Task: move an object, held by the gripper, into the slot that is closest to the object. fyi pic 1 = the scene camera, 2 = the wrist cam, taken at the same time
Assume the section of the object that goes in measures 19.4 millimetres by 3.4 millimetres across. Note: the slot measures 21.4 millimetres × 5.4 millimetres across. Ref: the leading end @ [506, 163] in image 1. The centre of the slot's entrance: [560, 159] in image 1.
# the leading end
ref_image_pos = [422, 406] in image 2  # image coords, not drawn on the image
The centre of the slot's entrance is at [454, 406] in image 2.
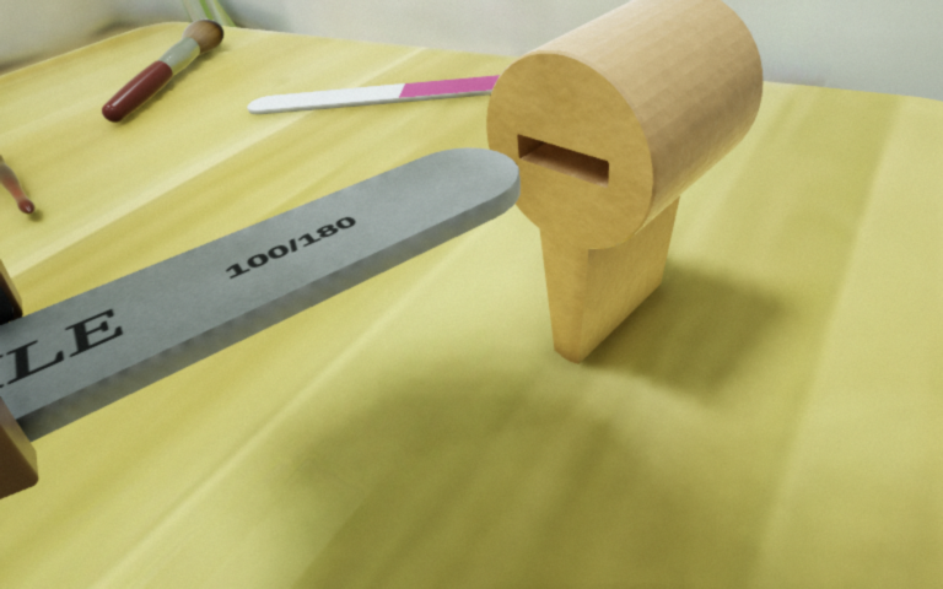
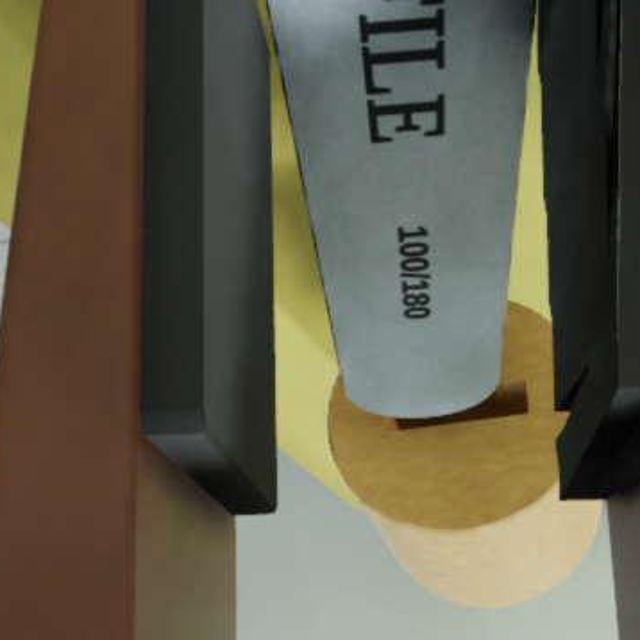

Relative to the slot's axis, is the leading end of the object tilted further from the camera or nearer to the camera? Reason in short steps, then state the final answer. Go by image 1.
If it were straight, the object would be seen about 51° from end-on
It's seen about 58° from end-on
Its back end leans 58 - 51 = 7° further from the camera, so its leading end points nearer to the camera
So: nearer

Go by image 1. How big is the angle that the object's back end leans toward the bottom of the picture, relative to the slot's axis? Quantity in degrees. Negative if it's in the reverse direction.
-7

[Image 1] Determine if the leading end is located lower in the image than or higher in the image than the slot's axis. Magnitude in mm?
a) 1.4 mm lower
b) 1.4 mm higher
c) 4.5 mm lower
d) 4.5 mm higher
d

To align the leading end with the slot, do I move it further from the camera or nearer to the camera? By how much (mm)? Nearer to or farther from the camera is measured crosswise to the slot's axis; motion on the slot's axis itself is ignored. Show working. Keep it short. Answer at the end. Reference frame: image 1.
Image 1: leading end at [506, 163], slot at [560, 159]
Image 2: leading end at [422, 406], slot at [454, 406]
Let g be the gap along the axis, d the offset away from image 1's camera, and s the offset downward in image 1
s ≈ -4.5 mm
In image 1 it looks 7.5 mm out along the axis: 0.73 g + 0.69 d + 0.02 s = 7.5
In image 2 it looks -4.1 mm across the axis (right is positive): 0.91 d - 0.42 s = -4.1
Solving: g = 16.6 mm, d = -6.6 mm
So: further, 6.6 mm

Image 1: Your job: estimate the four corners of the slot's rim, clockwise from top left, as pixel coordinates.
[517, 133], [609, 161], [608, 188], [518, 158]

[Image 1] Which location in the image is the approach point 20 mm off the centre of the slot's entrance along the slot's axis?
[487, 208]

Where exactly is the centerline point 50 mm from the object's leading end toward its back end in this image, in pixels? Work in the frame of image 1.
[197, 299]

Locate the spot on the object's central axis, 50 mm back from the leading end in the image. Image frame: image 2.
[409, 183]

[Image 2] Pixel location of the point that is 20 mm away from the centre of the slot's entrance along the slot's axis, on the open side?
[431, 342]

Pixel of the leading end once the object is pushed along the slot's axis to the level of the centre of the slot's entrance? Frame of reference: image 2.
[443, 455]

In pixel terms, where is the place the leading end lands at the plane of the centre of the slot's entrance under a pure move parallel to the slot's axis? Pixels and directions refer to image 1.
[570, 123]

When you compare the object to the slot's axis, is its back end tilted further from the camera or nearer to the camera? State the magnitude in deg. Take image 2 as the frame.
nearer, 4°

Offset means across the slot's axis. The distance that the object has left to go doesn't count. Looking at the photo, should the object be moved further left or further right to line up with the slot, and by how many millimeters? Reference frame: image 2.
Further right, 4.3 mm

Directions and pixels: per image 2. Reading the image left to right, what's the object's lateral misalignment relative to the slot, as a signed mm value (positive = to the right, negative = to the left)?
-4.3 mm
